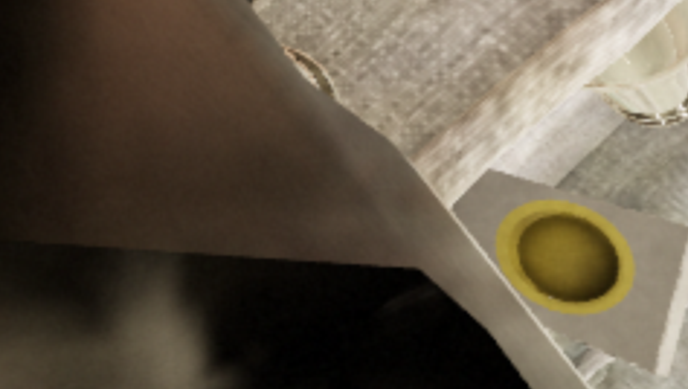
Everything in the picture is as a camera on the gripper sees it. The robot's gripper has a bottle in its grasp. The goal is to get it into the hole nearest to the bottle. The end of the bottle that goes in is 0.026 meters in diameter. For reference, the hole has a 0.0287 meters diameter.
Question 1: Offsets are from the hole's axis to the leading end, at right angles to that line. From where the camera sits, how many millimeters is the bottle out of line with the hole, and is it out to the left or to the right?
4.5 mm, to the right
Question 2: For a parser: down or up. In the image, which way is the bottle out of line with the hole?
up
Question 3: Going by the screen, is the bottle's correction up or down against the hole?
The correction is down on the screen.
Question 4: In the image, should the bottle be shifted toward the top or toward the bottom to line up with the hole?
Toward the bottom
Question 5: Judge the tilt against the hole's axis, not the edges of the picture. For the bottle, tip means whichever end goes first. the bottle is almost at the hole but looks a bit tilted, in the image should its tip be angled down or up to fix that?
its tip should be angled down.
